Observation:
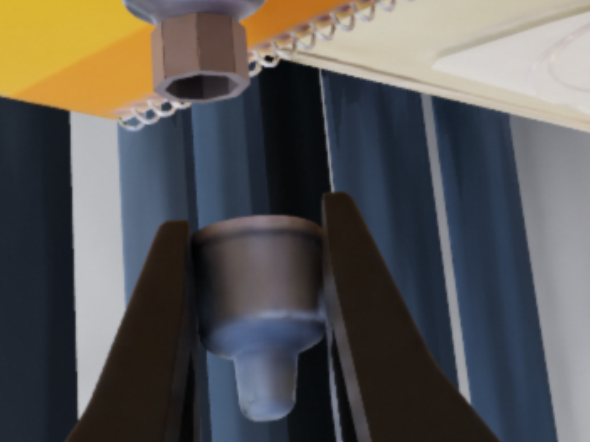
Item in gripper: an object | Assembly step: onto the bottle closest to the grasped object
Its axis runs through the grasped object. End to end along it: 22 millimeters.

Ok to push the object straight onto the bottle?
No. Tilt the object's rear end 7 deg further from the camera, pivoting on its leading end. Shift the object 5.5 mm to the left and 6.6 mm further from the camera. Then guide it straight on.

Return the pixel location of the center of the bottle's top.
x=201, y=87

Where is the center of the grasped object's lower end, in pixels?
x=255, y=239

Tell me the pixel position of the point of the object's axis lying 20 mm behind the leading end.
x=266, y=399

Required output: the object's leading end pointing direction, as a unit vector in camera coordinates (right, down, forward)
[-0.13, -0.88, 0.46]

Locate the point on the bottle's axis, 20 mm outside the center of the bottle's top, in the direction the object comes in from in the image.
x=211, y=232

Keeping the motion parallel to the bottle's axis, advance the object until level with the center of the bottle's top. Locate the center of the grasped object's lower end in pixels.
x=242, y=67
